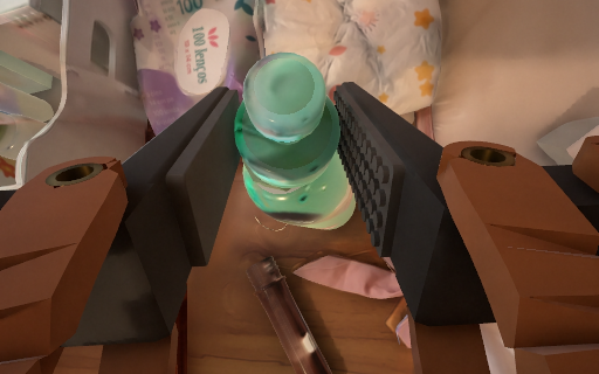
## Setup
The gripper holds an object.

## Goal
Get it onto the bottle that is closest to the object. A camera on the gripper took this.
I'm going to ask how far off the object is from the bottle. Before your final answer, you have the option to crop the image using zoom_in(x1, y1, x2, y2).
zoom_in(130, 0, 420, 290)
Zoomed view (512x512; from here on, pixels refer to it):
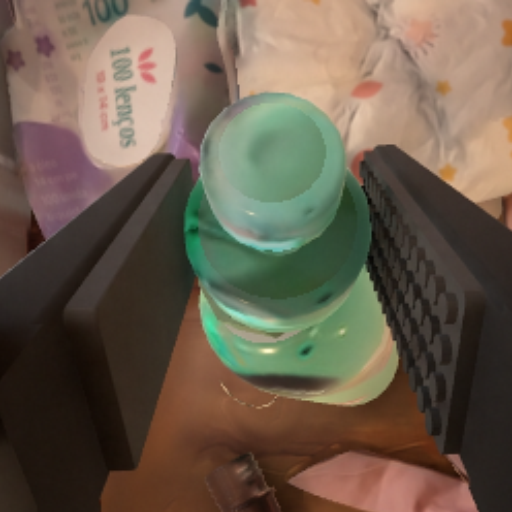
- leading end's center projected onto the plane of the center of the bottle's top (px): [296, 271]
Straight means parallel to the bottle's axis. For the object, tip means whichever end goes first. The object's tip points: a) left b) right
a
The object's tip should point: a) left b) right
b
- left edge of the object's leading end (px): [198, 252]
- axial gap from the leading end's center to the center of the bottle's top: 14.6 mm
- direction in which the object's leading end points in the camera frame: [-0.01, 0.16, 0.99]
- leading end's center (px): [279, 252]
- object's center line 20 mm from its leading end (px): [277, 216]
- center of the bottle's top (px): [252, 271]
